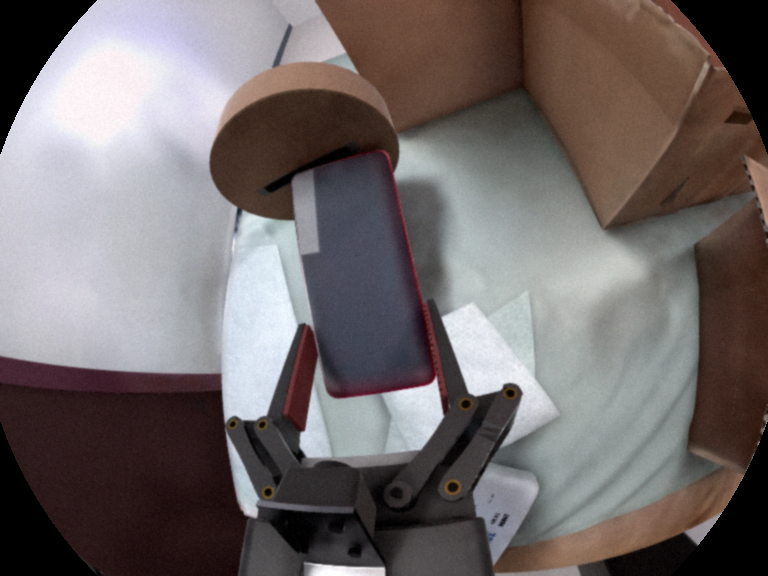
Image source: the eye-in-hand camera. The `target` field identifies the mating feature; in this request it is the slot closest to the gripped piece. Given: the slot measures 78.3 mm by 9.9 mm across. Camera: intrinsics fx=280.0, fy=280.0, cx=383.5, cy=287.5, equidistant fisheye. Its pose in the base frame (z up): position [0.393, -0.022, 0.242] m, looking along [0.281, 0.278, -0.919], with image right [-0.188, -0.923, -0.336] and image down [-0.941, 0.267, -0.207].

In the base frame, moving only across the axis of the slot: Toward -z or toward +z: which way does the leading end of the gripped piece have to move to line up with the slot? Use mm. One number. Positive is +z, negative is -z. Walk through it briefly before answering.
Move to the right ≈ -25.9 mm, along [0.00, -0.89, -0.45]
Move away from the viewer ≈ 8.0 mm, along [0.00, 0.45, -0.89]
z: -25.9 × -0.45 + 8.0 × -0.89 = 4.5 mm
=> 4.5
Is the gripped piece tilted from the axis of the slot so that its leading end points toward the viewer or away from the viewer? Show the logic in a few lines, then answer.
If it were straight, the gripped piece would be seen about 47° from end-on
It's seen about 59° from end-on
Its rear end leans 59 - 47 = 12° away from the viewer, so its leading end points toward the viewer
=> toward
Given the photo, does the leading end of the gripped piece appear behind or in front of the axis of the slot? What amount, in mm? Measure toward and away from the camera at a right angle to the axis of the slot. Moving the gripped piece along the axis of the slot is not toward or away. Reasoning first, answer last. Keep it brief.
Leading end at [337, 163], slot at [305, 170]
Gap along the axis ≈ 3.8 mm
Pushed straight in, it lands at [337, 159]
Its miss has a component of 6.8 px toward the viewer
Scale that way ≈ 0.85 px/mm
Offset = 6.8 / 0.85 = 8.0 mm
=> 8.0 mm in front
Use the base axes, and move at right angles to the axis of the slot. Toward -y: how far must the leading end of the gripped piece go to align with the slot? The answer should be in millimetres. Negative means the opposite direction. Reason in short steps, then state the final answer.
Move to the right ≈ -25.9 mm, along [0.00, -0.89, -0.45]
Move away from the viewer ≈ 8.0 mm, along [0.00, 0.45, -0.89]
y: -25.9 × -0.89 + 8.0 × 0.45 = 26.7 mm
=> -26.7
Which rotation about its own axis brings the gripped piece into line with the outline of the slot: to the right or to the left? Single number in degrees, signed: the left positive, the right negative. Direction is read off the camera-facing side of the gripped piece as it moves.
11
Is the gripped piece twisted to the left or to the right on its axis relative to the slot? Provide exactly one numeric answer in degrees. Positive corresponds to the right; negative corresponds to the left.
11
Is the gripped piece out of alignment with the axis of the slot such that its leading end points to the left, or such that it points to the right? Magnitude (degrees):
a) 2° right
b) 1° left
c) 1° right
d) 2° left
d
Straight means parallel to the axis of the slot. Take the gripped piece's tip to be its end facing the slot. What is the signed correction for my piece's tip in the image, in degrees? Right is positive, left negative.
2°
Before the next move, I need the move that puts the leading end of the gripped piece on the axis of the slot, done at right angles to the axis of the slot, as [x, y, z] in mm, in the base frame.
[0.0, 26.7, 4.7]
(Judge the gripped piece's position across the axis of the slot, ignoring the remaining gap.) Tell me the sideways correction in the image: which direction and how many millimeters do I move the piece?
Left, 25.9 mm
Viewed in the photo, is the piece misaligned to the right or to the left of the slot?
Right
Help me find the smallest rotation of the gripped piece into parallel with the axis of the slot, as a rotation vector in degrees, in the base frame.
[0, 12, 3]
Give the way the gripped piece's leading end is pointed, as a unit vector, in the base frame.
[0.98, -0.06, 0.21]
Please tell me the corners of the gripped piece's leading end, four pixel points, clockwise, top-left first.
[293, 173], [382, 148], [383, 154], [297, 178]
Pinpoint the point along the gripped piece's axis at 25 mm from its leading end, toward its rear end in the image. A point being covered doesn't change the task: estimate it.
[342, 191]
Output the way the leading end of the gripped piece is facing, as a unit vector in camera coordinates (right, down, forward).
[-0.20, -0.98, 0.07]
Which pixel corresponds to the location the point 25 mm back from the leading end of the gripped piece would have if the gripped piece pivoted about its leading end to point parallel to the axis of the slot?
[341, 187]
